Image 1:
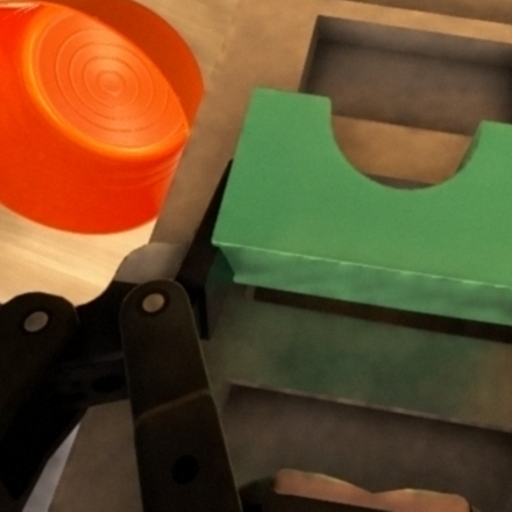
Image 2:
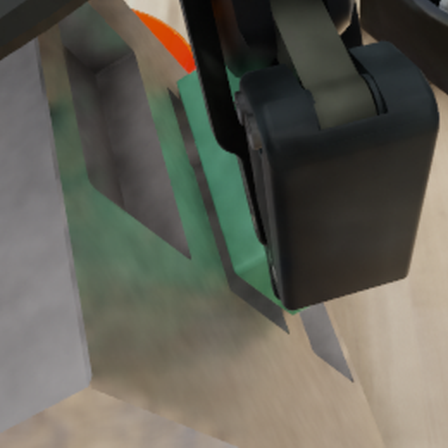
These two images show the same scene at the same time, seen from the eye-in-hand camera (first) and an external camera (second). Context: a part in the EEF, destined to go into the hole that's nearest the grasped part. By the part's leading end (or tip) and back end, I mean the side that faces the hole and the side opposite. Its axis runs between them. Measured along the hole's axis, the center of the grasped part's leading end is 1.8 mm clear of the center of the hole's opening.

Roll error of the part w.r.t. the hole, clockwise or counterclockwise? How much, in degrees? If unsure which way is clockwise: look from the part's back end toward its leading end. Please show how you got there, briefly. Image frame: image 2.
Across its leading end, its midline runs from [203, 111] to [265, 297]
Matched to the hole, that would run from [203, 112] to [264, 296]
So it's rolled about 1° counterclockwise
Answer: counterclockwise, 1 degree
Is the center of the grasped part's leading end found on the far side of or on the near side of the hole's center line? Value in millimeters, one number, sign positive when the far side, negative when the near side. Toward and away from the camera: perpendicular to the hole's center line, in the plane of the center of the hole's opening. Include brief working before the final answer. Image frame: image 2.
Image 2: leading end at [231, 196], hole at [226, 206]
Image 1: leading end at [382, 232], hole at [397, 246]
Let g be the gap along the axis, d the offset away from image 2's camera, and s the offset downward in image 2
s ≈ -2.2 mm
In image 2 it looks 3.0 mm out along the axis: 0.97 g + 0.25 d = 3.0
In image 1 it looks -5.2 mm across the axis (right is positive): -0.76 d + 0.65 s = -5.2
Solving: g = 1.8 mm, d = 5.0 mm
Answer: 5.0
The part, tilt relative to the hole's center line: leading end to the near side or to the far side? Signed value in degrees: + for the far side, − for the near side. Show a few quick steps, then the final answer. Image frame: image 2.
If it were straight, the part would be seen about 76° from end-on
It's seen about 75° from end-on
Its back end leans 76 - 75 = 1° to the near side, so its leading end points to the far side
Answer: 1
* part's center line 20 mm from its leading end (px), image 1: [389, 208]
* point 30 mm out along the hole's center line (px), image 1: [410, 207]
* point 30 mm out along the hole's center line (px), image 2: [311, 160]
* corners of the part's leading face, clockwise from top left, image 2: [172, 81], [230, 139], [293, 317], [233, 274]
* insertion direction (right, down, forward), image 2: [-0.87, 0.48, 0.16]
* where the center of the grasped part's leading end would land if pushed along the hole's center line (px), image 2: [226, 198]
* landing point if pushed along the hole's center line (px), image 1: [382, 234]
